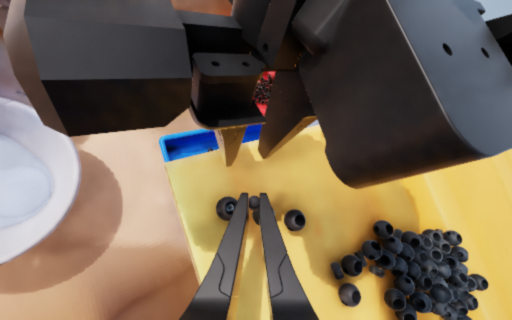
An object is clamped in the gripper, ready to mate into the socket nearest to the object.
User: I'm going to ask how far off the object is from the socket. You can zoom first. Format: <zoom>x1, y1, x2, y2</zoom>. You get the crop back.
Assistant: <zoom>180, 140, 280, 240</zoom>
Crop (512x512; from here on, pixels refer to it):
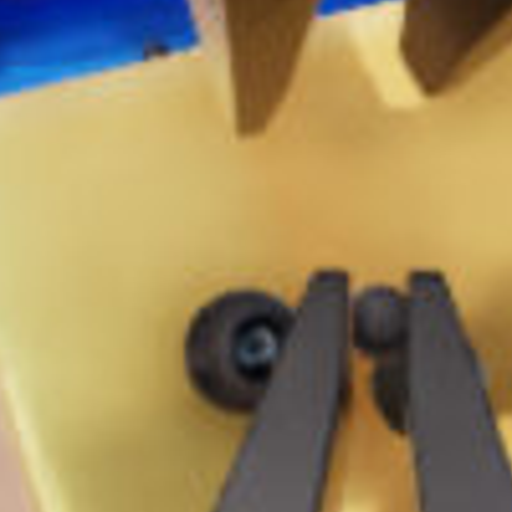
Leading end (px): (382, 334)
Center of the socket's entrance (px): (262, 347)
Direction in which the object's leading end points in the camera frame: [0.02, 0.36, 0.93]
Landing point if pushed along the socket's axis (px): (320, 345)
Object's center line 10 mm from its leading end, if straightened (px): (416, 329)
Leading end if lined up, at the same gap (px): (318, 337)
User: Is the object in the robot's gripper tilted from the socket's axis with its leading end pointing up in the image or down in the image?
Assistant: Down
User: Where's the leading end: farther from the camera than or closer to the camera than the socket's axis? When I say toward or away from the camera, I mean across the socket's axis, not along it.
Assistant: Farther
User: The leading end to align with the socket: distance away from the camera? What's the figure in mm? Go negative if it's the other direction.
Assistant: -8.5
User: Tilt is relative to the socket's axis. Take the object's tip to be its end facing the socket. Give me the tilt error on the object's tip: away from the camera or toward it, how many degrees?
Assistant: Away from the camera, 23°
